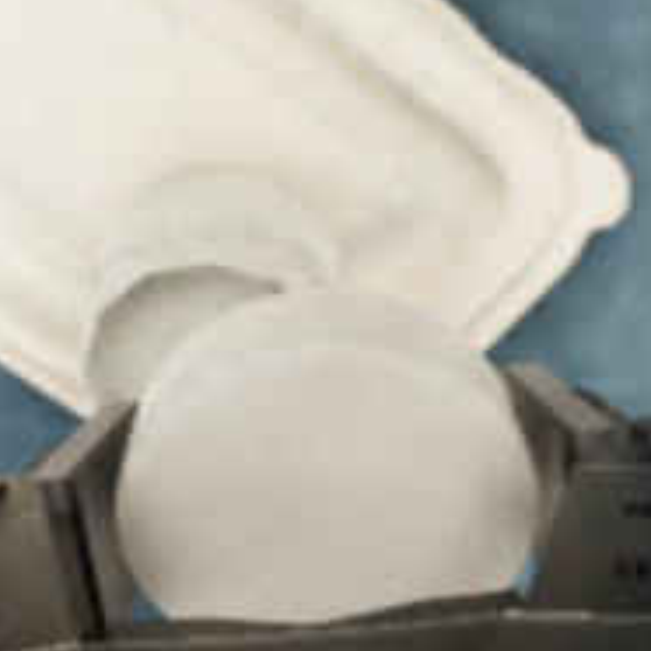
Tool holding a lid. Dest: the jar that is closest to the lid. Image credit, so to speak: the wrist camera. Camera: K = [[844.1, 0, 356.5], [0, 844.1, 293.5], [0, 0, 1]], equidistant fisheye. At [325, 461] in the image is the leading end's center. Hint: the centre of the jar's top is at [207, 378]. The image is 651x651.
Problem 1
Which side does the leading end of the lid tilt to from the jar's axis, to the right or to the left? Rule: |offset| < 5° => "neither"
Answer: neither
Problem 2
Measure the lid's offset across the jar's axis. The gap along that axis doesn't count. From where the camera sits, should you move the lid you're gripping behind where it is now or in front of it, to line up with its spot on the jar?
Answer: Behind
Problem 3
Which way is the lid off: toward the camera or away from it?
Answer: Toward the camera, 8 mm.
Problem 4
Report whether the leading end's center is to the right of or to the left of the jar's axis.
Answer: Right
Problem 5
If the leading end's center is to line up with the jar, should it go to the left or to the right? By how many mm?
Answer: Left, 19 mm
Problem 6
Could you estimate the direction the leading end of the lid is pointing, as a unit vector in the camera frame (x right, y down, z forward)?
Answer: [-0.06, -0.42, 0.90]
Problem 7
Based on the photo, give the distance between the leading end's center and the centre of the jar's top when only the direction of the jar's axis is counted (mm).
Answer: 33 mm
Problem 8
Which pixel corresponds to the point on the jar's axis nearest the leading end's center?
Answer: [193, 501]
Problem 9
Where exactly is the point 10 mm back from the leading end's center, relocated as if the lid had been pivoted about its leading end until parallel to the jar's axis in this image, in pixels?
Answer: [329, 509]
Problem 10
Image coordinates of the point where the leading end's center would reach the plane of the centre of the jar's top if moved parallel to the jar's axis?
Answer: [315, 342]
